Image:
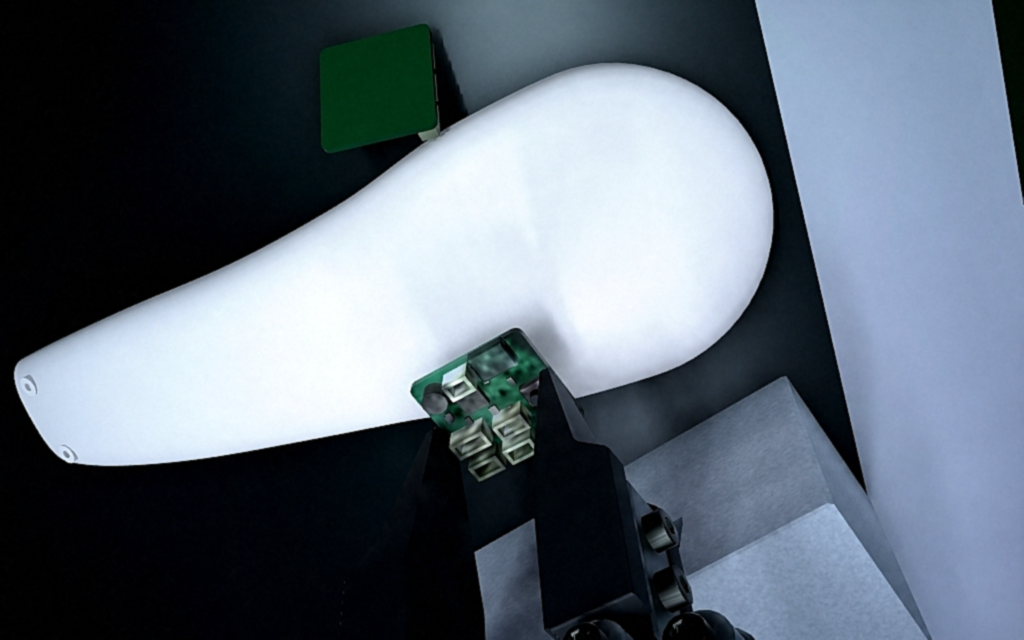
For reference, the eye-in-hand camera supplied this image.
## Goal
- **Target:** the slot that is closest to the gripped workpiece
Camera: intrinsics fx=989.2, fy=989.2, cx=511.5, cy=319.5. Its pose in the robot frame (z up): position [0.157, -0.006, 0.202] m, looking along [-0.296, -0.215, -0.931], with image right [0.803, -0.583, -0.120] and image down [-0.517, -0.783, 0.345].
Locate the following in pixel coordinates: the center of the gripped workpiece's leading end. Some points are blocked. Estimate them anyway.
[532, 451]
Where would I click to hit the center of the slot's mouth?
[620, 564]
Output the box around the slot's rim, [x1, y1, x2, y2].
[560, 518, 682, 608]
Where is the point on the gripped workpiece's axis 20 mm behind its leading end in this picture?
[470, 376]
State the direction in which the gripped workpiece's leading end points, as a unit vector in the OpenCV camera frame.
[0.55, 0.72, 0.42]
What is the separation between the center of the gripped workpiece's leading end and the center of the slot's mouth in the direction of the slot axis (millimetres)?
29 mm
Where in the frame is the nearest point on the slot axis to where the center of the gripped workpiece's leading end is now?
[532, 451]
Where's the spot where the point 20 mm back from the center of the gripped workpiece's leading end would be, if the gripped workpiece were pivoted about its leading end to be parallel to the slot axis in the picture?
[468, 367]
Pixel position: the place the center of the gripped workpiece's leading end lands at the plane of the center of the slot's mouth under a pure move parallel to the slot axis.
[619, 564]
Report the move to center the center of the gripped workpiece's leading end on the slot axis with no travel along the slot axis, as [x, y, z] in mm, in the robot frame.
[0.2, 0.0, 0.2]
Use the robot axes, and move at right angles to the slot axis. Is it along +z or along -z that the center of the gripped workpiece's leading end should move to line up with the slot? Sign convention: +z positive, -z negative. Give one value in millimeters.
0
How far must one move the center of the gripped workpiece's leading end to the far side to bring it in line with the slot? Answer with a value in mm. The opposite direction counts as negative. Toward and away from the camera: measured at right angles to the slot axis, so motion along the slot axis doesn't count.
0
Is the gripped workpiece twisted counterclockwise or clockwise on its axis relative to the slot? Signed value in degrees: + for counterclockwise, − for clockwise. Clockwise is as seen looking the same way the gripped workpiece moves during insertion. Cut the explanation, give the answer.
-3
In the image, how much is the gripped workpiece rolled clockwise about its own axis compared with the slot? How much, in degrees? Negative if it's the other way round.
3
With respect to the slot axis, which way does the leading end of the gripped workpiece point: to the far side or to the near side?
far side
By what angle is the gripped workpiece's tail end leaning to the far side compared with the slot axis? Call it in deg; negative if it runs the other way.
-12
